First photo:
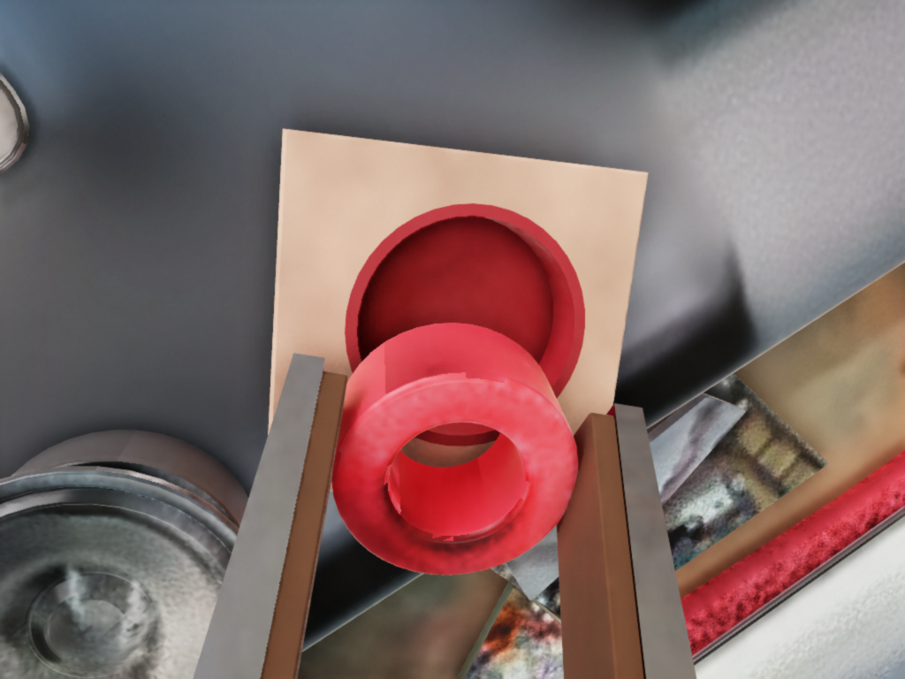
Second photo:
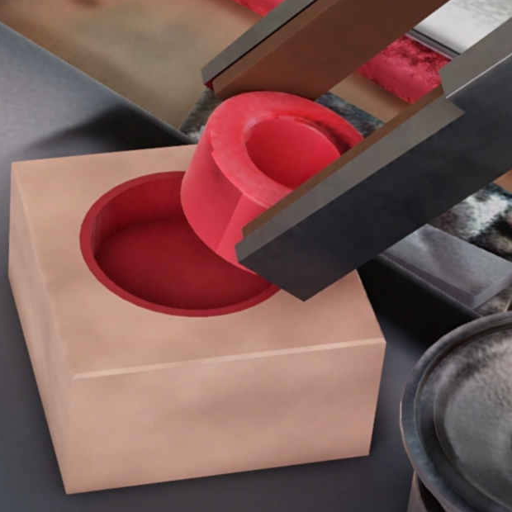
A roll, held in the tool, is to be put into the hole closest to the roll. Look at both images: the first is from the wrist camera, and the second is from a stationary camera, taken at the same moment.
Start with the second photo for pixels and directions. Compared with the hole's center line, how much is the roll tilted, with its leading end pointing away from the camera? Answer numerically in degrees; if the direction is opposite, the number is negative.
1

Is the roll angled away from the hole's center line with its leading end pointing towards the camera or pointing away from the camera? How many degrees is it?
Away, 1 degree

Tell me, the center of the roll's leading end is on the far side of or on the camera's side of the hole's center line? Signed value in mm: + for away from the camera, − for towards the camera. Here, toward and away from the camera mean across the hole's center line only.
-0.4

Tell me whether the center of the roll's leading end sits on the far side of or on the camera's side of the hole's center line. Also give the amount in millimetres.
Camera's side, 0.4 mm

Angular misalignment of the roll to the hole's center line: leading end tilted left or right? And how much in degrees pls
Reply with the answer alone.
Left, 14 degrees

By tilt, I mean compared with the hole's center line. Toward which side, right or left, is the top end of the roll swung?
right
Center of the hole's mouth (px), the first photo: [469, 329]
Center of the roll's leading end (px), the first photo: [446, 418]
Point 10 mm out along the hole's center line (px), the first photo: [487, 343]
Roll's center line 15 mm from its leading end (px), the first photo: [457, 482]
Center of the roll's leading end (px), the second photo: [265, 217]
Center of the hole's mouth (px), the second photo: [189, 241]
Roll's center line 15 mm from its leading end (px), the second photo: [295, 154]
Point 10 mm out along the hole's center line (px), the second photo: [193, 197]
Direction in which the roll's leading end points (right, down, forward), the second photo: [-0.33, 0.69, 0.64]
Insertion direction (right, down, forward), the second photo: [-0.09, 0.75, 0.65]
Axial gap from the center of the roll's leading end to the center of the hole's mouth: 7.6 mm
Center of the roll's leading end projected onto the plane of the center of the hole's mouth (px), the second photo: [262, 250]
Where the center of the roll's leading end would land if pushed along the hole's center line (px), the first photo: [436, 402]
